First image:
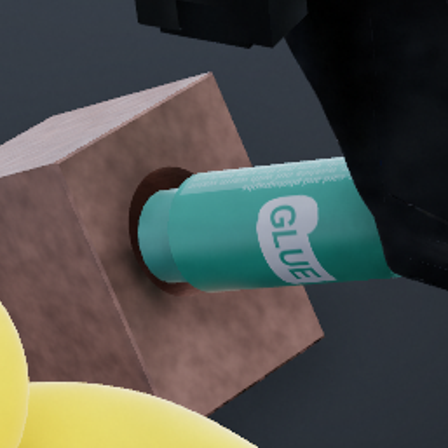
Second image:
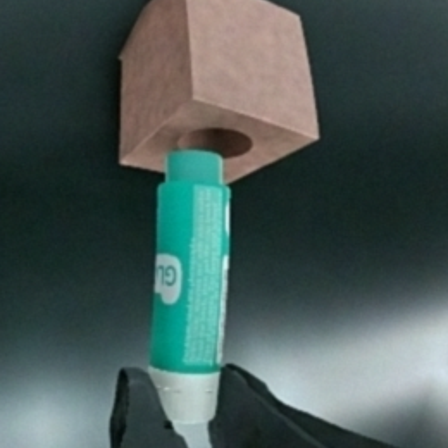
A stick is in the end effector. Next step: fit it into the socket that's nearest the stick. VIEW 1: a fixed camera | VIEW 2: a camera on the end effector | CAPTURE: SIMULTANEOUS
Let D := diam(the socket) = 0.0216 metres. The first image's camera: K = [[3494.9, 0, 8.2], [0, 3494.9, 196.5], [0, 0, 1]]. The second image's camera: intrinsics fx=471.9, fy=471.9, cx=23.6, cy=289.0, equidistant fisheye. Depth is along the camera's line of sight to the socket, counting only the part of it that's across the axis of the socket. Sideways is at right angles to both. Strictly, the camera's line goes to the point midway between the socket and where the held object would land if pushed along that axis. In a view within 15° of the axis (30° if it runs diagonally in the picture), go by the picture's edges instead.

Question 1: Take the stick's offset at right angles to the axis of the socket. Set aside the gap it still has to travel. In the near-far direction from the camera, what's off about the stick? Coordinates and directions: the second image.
It's too near the camera.

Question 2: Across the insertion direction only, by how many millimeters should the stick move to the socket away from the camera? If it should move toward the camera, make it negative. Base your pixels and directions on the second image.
+5.4 mm

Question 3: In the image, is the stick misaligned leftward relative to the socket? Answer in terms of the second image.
Yes

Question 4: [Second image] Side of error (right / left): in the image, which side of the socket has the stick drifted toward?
Left

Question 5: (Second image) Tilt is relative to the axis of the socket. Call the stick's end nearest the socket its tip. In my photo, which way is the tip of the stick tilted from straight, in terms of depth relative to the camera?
Toward the camera
